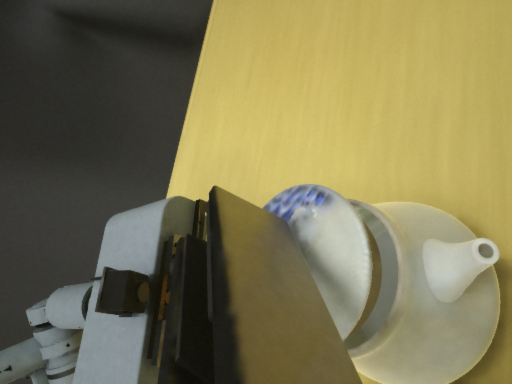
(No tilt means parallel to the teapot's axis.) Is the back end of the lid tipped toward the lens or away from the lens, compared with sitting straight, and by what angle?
Toward the lens, 2°

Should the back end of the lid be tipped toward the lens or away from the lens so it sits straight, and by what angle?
Away from the lens, 2°

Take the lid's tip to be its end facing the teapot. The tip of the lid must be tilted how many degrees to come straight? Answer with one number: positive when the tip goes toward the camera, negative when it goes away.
+2°

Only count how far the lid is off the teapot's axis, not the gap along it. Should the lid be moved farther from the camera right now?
No

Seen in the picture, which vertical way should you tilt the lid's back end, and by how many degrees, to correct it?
Up, 2°
